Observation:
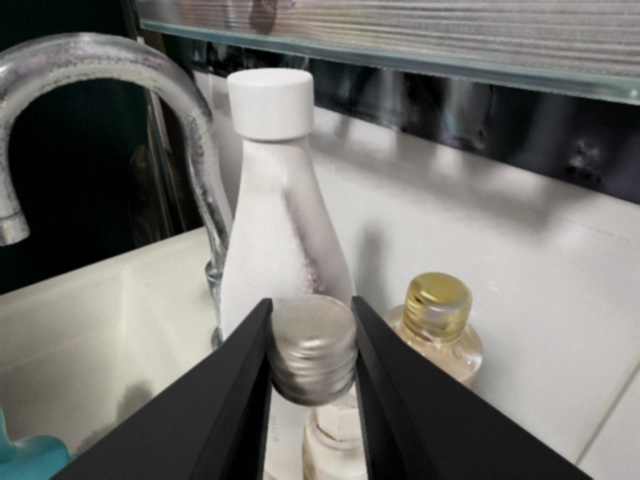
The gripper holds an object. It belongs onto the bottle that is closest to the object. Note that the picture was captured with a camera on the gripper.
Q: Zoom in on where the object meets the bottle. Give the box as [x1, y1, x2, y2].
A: [200, 270, 410, 480]
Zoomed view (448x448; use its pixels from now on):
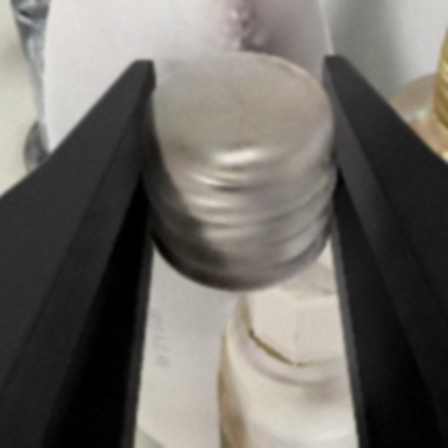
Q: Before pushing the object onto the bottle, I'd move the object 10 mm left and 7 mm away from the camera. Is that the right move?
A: Not yet. That move goes the wrong way. Move the object 10 mm right and 7 mm away from the camera. Then push it straight on.
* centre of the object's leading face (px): [239, 209]
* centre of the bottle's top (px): [307, 249]
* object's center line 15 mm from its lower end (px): [240, 133]
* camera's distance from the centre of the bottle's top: 13.6 cm
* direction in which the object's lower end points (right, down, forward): [-0.02, 0.85, 0.53]
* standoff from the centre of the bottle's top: 19 mm
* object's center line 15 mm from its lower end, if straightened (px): [238, 135]
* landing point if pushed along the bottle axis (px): [241, 287]
